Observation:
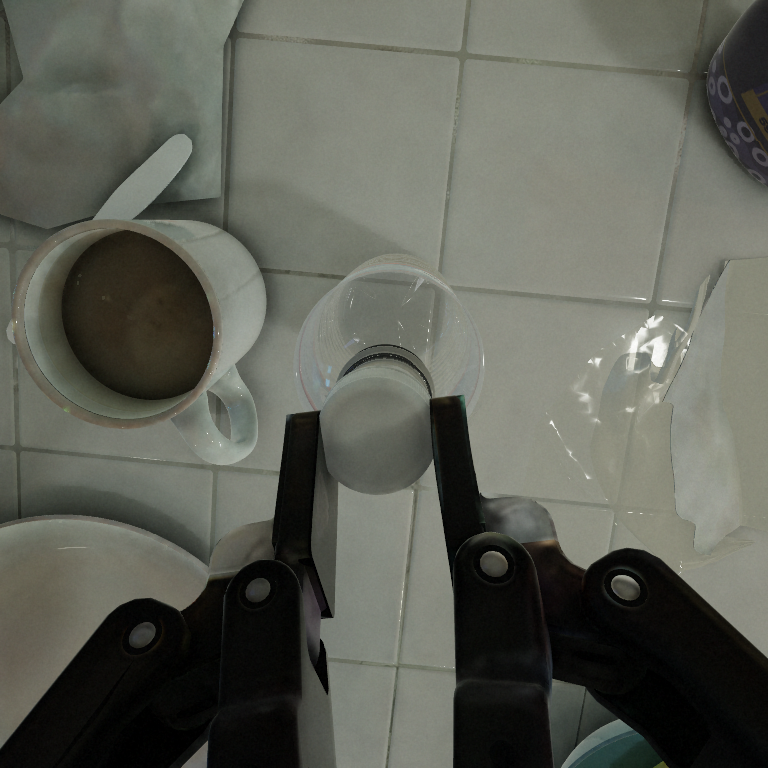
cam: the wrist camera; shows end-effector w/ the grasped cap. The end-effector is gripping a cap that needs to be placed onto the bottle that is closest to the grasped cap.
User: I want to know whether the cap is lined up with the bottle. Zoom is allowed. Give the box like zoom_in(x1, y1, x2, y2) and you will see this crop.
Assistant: zoom_in(290, 310, 510, 530)
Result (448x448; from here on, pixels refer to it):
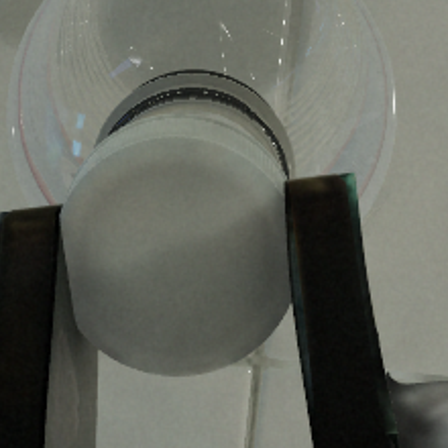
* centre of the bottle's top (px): (190, 194)
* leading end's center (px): (180, 230)
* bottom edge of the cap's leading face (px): (180, 343)
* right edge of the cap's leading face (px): (299, 231)
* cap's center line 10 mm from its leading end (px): (176, 253)
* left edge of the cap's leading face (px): (62, 229)
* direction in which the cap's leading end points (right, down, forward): [0.03, -0.19, 0.98]
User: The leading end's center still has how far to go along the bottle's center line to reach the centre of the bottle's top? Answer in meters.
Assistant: Hard to tell when looking along the axis: roughly 0.018 to 0.038 m. A look from the side would settle it.
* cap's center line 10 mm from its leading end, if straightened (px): (176, 257)
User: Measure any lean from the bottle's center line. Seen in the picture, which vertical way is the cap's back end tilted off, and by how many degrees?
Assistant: Up, 2°
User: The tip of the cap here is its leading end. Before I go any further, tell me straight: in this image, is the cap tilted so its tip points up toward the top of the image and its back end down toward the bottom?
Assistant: No
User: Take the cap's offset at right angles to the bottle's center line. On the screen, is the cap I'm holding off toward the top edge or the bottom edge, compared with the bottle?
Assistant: top
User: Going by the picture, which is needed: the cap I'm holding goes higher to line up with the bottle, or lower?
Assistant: lower
